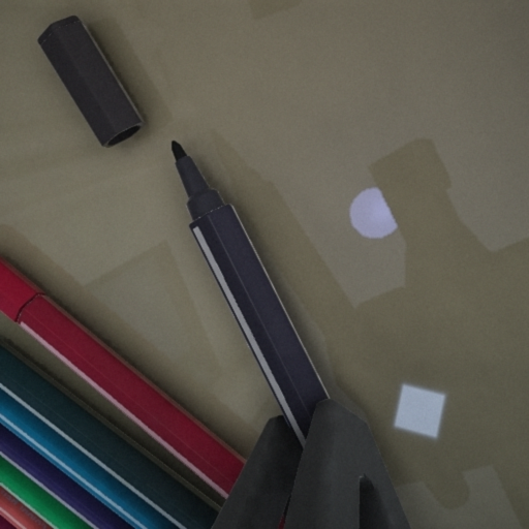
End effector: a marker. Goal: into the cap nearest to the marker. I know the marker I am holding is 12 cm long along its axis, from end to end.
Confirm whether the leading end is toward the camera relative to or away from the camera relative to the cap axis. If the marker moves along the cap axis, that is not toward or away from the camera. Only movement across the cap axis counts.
Toward
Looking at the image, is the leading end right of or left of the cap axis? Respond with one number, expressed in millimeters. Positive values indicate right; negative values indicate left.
+8.3
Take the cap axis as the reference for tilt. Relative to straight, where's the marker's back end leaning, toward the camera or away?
It's leaning toward the camera.
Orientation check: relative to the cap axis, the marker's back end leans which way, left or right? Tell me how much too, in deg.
4.5° left
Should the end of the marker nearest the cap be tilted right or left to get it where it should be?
left
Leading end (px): (172, 140)
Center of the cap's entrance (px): (124, 135)
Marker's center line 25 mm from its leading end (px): (226, 246)
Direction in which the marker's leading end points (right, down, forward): [-0.45, -0.89, 0.01]
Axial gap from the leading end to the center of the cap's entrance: 7.6 mm
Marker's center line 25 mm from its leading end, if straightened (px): (234, 242)
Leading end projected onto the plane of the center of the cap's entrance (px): (153, 108)
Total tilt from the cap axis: 7.3°
